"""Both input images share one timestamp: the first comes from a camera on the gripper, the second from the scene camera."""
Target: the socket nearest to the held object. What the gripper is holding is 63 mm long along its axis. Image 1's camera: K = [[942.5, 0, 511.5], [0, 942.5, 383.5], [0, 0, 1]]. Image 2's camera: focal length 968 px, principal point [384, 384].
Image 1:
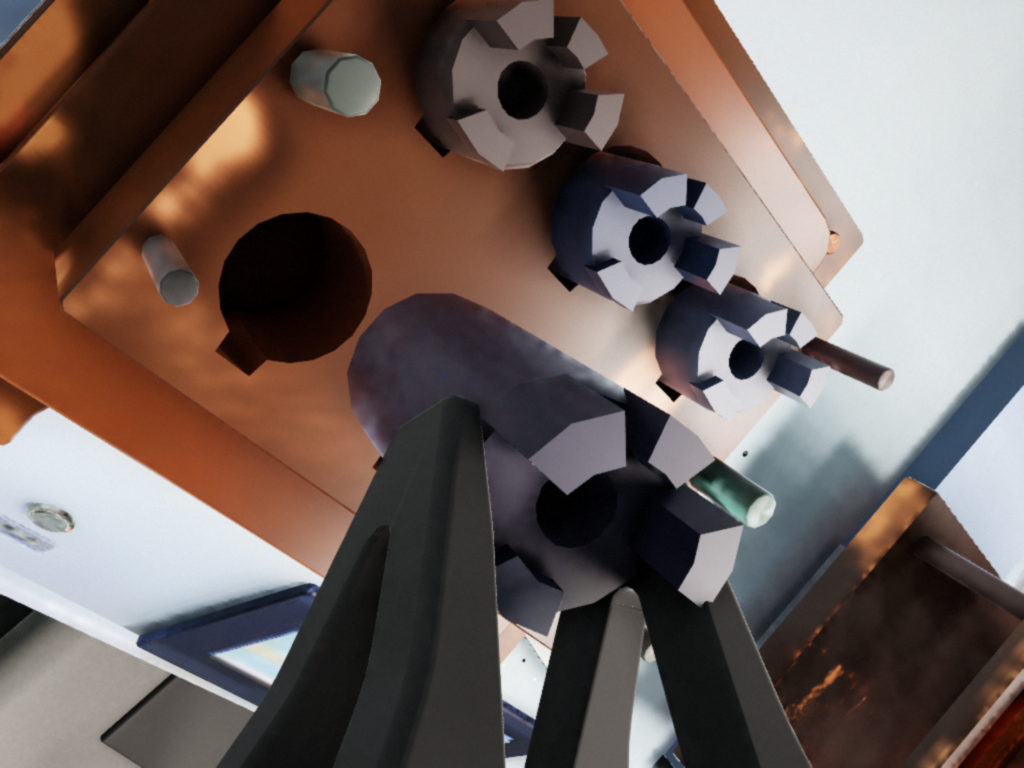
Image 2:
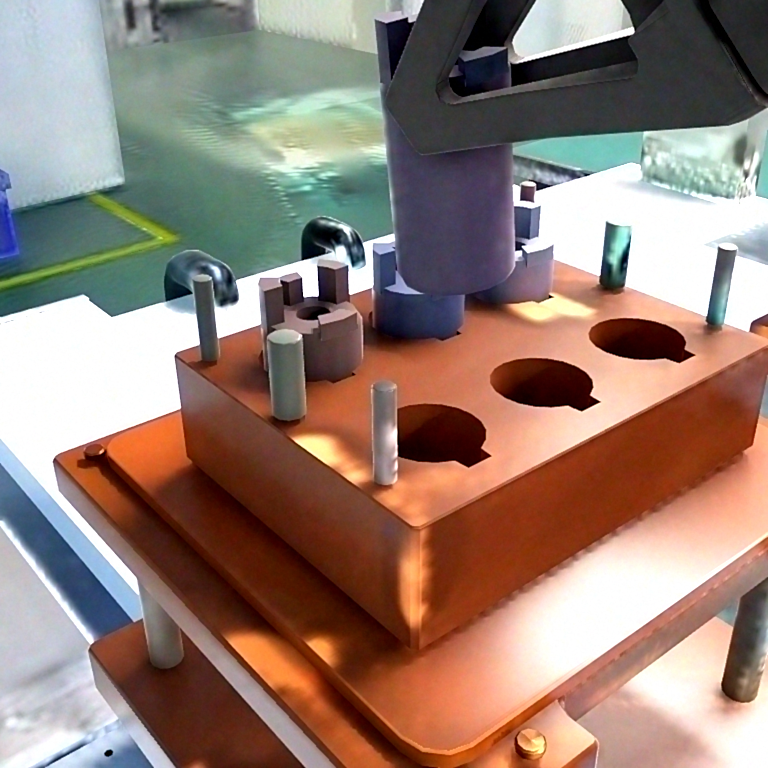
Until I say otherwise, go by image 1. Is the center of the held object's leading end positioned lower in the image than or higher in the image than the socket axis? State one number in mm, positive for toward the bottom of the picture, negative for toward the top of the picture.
4.1
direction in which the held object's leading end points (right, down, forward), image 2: [0.09, 0.84, 0.54]
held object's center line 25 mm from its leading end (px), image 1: [489, 427]
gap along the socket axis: 40.3 mm
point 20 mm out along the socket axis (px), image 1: [318, 328]
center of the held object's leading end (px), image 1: [434, 378]
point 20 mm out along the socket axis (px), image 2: [437, 366]
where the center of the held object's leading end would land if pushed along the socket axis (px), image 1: [359, 309]
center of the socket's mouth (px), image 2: [436, 434]
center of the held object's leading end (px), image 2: [456, 270]
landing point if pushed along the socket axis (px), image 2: [452, 409]
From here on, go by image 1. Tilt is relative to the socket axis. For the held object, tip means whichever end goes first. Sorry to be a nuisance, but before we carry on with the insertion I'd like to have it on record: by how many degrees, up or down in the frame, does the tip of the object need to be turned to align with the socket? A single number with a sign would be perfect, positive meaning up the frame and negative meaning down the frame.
+4°
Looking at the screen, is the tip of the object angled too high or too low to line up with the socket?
Too low
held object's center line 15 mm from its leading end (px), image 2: [452, 214]
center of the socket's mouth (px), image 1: [291, 297]
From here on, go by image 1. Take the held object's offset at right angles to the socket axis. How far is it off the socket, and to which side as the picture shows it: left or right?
13.1 mm to the right
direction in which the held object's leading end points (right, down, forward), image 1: [-0.37, -0.28, 0.89]
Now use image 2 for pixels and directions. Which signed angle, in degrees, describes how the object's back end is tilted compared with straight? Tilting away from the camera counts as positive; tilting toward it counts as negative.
-4°
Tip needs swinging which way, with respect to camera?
Toward the camera.
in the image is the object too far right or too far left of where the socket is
too far right
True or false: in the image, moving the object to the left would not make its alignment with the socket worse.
True
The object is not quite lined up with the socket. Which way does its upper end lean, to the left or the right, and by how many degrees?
To the left, 4°
